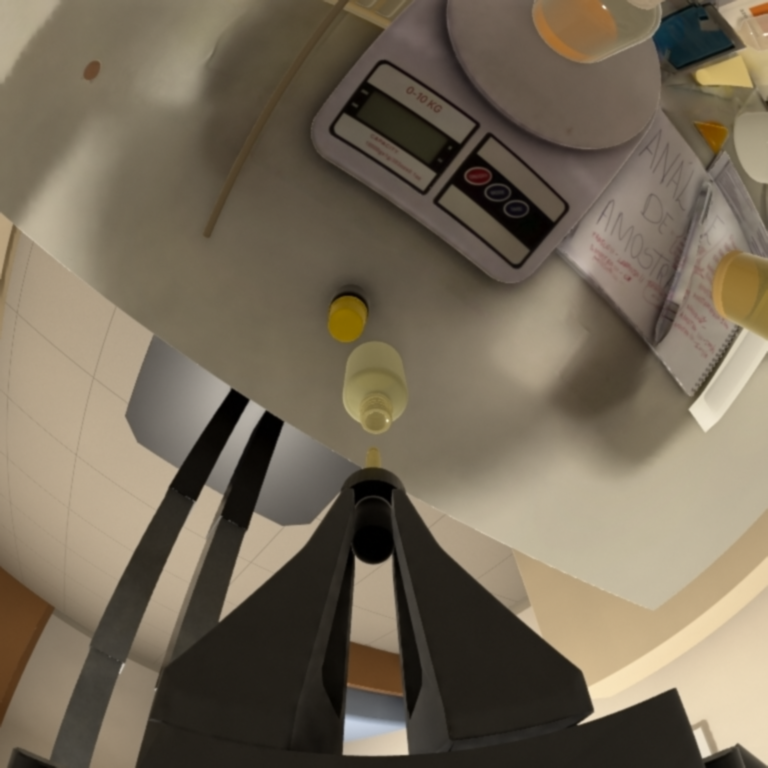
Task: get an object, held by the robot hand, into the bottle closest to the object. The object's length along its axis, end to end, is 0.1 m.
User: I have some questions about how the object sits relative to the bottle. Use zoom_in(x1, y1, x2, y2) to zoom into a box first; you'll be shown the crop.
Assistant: zoom_in(330, 370, 460, 500)
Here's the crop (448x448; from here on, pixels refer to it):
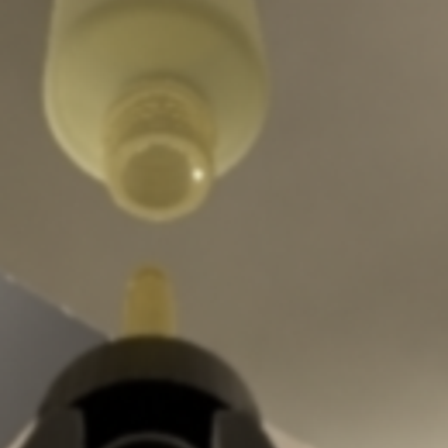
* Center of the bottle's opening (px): (159, 177)
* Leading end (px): (149, 279)
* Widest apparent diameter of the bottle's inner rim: 71 px
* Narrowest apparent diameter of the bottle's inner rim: 60 px
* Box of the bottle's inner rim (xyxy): [123, 146, 194, 206]
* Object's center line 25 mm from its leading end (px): (149, 331)
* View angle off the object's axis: 16°
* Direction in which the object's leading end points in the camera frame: [-0.03, -0.10, 1.00]
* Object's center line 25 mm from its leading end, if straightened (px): (151, 391)
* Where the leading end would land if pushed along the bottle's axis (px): (148, 207)
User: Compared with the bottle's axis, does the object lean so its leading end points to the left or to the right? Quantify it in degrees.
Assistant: 0°
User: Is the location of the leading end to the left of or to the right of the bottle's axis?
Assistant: Left
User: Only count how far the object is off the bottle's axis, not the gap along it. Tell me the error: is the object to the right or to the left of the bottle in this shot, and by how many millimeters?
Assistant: To the left, 1.8 millimeters
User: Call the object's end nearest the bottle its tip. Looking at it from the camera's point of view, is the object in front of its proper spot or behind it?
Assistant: behind
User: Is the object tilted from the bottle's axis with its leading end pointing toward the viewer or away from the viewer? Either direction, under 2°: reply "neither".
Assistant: Away
